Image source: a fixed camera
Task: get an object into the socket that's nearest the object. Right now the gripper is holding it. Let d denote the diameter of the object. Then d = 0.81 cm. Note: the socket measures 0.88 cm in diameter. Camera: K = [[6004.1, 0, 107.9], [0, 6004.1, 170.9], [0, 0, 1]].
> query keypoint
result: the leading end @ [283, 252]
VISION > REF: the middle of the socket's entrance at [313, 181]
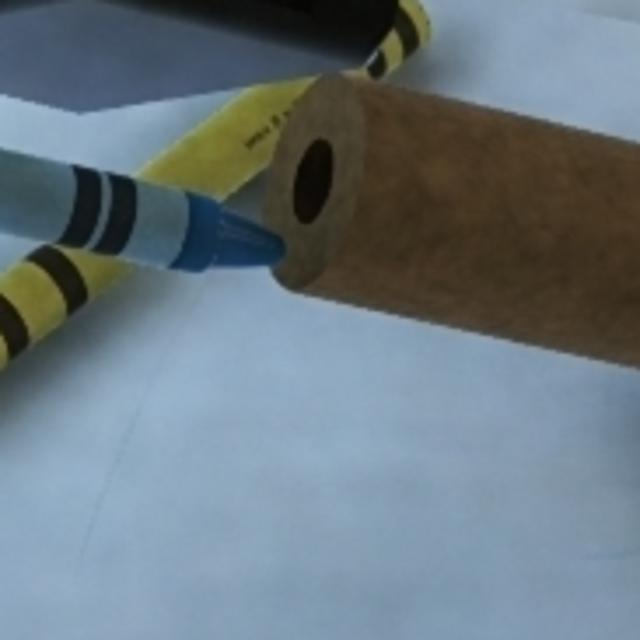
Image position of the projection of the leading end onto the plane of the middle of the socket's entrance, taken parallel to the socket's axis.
[308, 258]
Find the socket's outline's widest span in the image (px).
88
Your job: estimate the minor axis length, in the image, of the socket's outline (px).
37
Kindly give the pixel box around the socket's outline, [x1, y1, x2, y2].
[292, 137, 333, 224]
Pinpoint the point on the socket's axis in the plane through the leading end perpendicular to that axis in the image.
[288, 175]
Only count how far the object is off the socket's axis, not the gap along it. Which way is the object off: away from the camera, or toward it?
toward
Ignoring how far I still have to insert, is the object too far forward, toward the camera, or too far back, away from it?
It's too far forward.
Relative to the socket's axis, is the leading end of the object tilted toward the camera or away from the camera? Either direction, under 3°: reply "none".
none
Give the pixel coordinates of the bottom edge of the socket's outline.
[303, 224]
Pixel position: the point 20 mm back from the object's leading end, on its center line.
[101, 212]
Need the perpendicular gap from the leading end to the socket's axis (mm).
8
